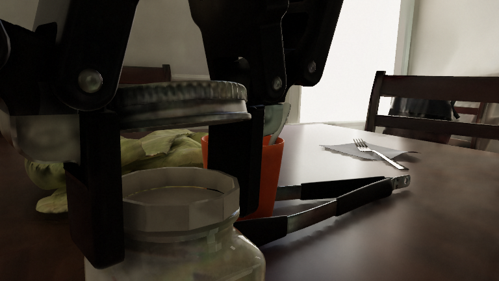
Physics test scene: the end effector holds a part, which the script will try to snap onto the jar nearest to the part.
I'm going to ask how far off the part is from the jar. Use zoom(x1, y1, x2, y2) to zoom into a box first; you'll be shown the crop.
zoom(20, 11, 290, 281)
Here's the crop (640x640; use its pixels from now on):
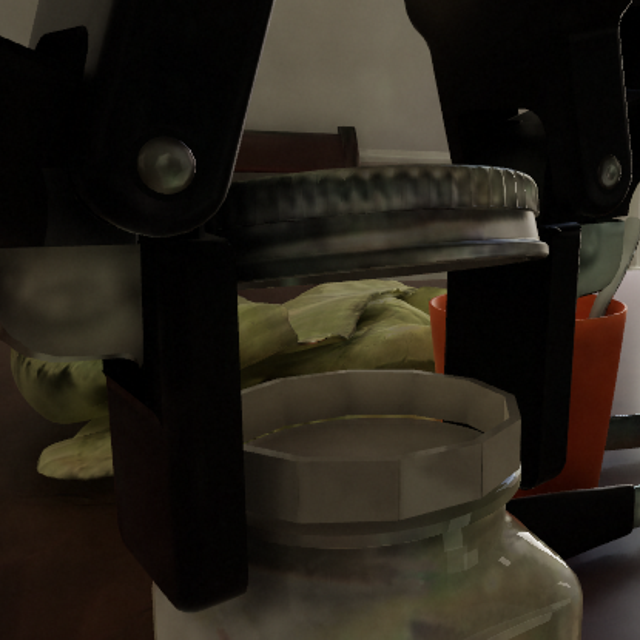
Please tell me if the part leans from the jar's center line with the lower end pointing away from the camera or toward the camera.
Toward
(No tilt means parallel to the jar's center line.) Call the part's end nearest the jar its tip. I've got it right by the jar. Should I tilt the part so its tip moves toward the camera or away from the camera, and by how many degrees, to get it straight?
Tip away from the camera, 9°
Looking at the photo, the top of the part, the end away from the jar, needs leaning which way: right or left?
right
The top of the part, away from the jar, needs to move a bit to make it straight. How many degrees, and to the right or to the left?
5° to the right
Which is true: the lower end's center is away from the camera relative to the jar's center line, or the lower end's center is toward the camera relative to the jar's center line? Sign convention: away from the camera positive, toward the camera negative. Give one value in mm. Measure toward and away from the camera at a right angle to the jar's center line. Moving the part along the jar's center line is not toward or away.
0.4
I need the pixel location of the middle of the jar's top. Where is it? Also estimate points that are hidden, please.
(367, 406)
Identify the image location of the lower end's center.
(367, 277)
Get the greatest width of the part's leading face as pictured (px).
385
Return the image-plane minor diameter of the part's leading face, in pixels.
10
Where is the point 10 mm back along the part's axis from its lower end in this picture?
(358, 194)
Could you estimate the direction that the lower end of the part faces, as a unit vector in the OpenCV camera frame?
[0.09, 1.00, 0.03]
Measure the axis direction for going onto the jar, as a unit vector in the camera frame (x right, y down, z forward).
[-0.03, 0.99, 0.17]
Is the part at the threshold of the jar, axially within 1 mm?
No
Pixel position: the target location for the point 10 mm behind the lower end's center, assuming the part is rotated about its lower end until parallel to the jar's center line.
(366, 194)
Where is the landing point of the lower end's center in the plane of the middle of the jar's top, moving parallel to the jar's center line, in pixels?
(367, 405)
